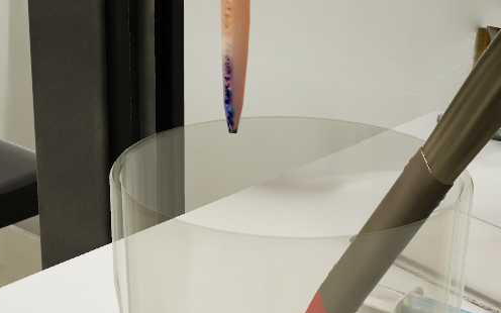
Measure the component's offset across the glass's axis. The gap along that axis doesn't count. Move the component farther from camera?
No
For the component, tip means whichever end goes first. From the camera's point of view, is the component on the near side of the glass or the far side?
The far side.
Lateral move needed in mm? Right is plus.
13.8 mm
